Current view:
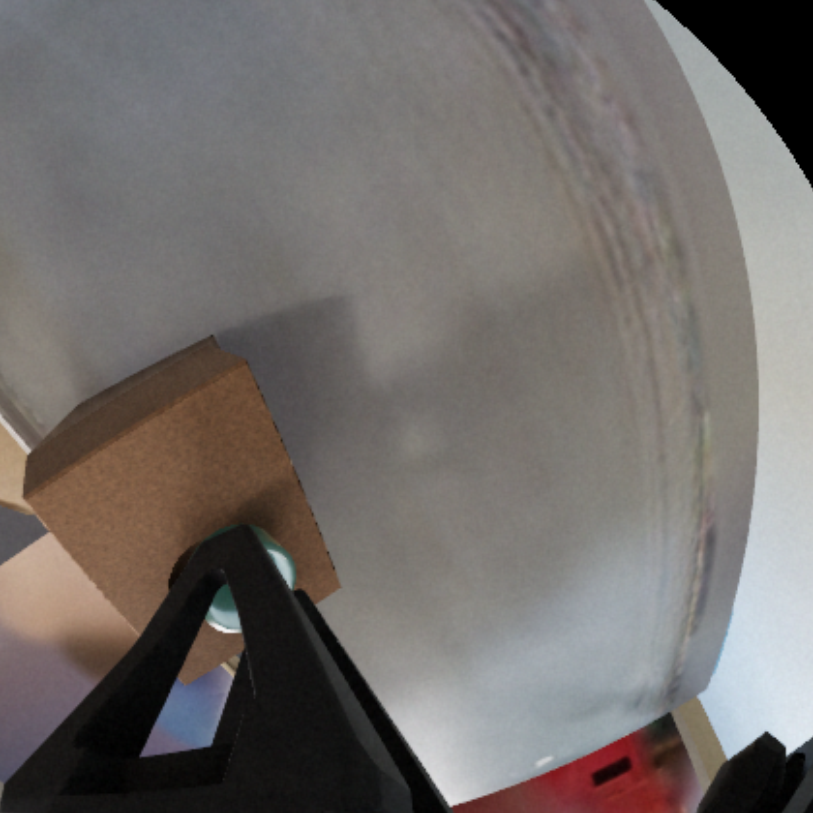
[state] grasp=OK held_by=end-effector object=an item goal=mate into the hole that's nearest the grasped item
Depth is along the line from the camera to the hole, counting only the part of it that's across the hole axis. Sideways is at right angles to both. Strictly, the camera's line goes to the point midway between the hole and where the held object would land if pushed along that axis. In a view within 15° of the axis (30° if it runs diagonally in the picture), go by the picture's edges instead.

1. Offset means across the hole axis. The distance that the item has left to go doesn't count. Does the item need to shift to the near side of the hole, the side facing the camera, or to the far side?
far

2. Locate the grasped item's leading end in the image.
[233, 569]

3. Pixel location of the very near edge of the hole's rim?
[195, 542]

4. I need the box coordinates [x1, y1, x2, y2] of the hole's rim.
[169, 532, 266, 619]

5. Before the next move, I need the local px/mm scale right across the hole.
3.5

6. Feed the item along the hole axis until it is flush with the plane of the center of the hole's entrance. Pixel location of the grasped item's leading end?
[229, 564]
